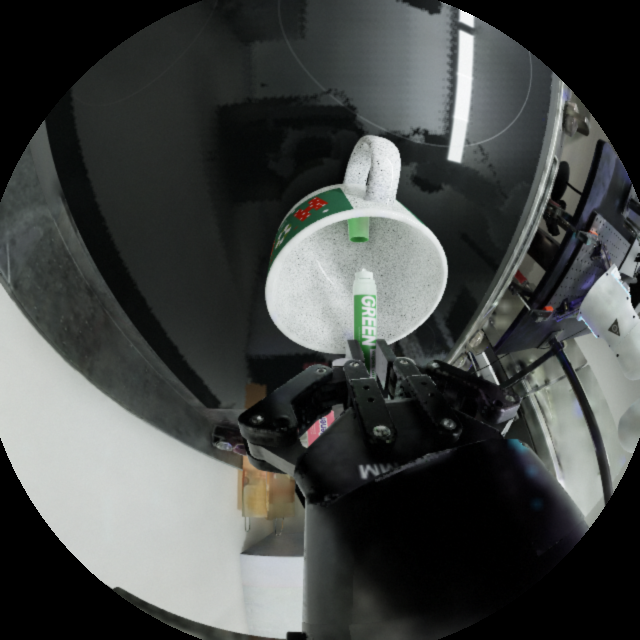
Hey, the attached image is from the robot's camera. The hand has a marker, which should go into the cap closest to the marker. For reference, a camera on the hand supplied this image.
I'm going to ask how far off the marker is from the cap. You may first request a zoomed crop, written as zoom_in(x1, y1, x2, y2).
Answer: zoom_in(320, 210, 450, 340)
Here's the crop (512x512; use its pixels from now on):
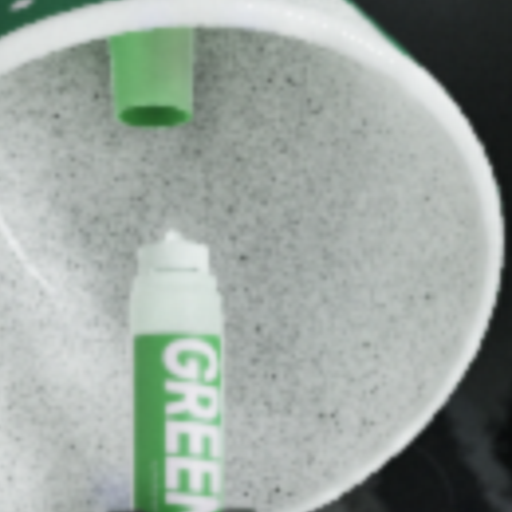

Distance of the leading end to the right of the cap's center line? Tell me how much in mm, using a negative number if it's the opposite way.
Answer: 4

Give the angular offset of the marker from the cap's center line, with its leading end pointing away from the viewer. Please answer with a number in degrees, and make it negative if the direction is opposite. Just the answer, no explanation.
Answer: 2

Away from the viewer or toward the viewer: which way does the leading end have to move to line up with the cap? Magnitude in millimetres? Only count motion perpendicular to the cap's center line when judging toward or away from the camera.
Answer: Hard to tell from this view: probably between 4 mm toward and 7 mm away. I'd look again from closer, or from another side.

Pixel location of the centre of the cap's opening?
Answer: (153, 116)

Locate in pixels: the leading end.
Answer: (173, 230)

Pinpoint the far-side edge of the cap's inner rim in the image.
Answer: (153, 127)

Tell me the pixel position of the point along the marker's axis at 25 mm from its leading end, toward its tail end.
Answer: (176, 358)

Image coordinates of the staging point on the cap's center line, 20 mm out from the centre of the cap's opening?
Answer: (154, 210)

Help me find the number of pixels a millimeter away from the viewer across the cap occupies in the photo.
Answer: 1.6

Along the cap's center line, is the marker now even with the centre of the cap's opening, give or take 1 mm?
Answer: no

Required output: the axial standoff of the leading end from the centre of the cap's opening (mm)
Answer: 25

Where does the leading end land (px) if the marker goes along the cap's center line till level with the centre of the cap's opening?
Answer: (170, 109)

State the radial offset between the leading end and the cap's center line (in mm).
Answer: 5
